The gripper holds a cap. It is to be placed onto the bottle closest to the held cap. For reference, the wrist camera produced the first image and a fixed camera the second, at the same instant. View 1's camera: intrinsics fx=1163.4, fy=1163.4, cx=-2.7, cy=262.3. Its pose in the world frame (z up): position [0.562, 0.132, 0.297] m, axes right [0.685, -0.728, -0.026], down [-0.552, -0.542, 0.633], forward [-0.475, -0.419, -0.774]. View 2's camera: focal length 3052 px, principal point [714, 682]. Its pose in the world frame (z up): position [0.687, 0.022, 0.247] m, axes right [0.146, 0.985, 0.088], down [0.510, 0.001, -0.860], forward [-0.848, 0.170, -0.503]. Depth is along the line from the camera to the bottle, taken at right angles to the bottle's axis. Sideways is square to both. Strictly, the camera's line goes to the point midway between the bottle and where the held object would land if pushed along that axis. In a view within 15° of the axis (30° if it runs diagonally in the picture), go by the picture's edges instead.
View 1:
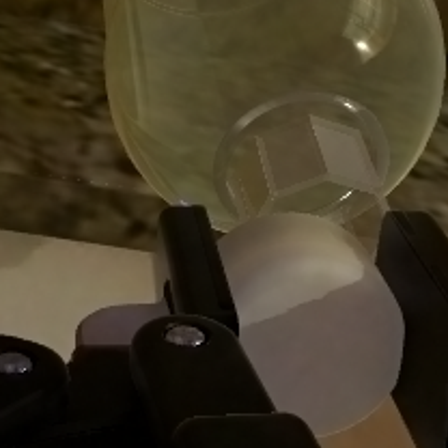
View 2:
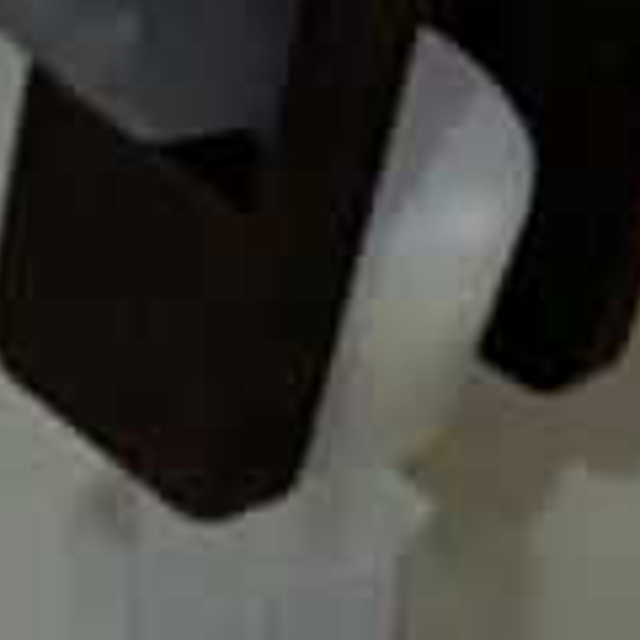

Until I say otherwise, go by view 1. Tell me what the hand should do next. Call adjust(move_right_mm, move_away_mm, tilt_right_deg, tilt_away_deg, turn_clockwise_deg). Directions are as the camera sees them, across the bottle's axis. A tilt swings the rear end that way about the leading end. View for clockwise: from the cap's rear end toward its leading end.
adjust(7.8, -4.0, -4, 18, 0)
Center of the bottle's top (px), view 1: [320, 234]
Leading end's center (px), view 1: [283, 300]
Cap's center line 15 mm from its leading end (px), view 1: [301, 342]
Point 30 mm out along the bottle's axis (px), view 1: [363, 375]
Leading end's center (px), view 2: [247, 335]
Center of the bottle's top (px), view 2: [251, 505]
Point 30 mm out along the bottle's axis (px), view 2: [257, 45]
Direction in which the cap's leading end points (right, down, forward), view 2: [-0.36, 0.71, 0.61]
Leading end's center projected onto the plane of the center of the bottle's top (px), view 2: [245, 443]
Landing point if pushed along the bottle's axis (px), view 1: [275, 267]

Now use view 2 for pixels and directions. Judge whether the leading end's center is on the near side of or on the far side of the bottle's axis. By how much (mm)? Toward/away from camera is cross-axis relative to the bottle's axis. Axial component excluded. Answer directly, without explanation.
Far side, 8.8 mm

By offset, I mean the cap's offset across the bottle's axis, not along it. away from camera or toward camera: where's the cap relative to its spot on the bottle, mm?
away from camera, 8.8 mm
